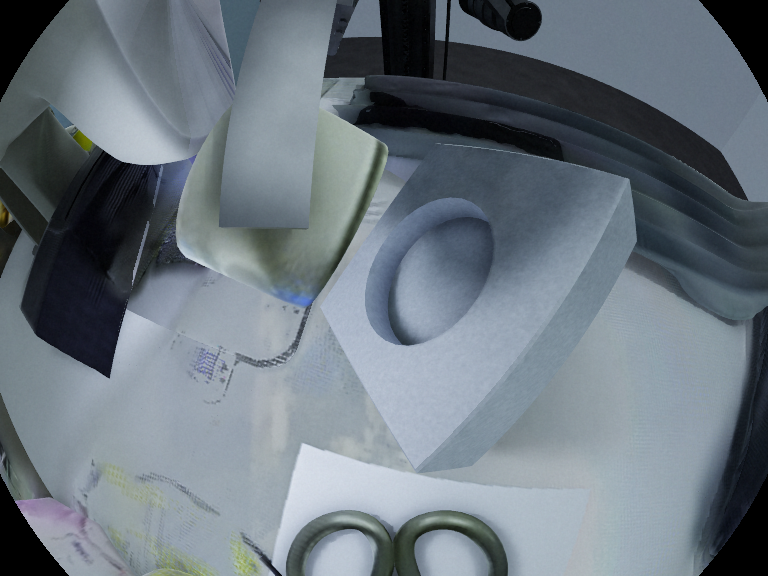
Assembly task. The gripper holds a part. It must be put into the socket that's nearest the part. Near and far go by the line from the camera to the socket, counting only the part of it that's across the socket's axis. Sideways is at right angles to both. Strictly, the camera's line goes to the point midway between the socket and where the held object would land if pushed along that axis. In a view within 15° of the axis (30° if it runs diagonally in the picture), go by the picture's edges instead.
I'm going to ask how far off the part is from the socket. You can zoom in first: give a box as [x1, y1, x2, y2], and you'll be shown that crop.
[160, 140, 510, 490]
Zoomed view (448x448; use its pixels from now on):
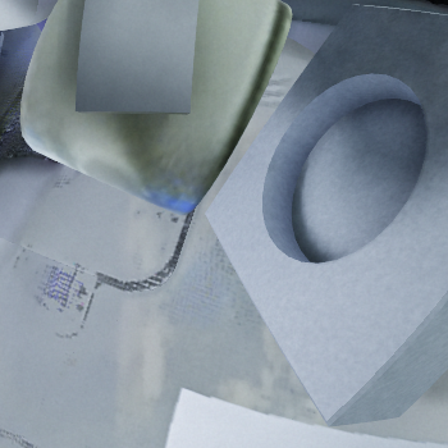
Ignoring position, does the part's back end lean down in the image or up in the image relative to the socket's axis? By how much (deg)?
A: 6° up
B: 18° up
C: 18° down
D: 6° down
D
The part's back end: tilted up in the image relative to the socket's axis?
No
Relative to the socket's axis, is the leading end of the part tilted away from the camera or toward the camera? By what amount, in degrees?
14° toward
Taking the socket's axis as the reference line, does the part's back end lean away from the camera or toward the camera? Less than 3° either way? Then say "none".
Away
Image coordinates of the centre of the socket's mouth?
(333, 160)
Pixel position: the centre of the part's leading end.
(231, 108)
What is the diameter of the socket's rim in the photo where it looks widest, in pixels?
208
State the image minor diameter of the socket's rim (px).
139
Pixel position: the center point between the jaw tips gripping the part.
(141, 115)
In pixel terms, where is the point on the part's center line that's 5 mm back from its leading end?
(206, 96)
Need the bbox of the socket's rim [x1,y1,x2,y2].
[262, 74, 426, 262]
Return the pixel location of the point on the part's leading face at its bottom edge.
(181, 209)
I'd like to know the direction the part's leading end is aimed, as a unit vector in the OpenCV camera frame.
[0.84, 0.39, 0.37]
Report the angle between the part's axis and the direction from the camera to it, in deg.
81
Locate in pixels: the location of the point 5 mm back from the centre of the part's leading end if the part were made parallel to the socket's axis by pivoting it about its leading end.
(209, 94)
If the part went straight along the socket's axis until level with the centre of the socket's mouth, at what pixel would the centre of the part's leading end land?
(326, 171)
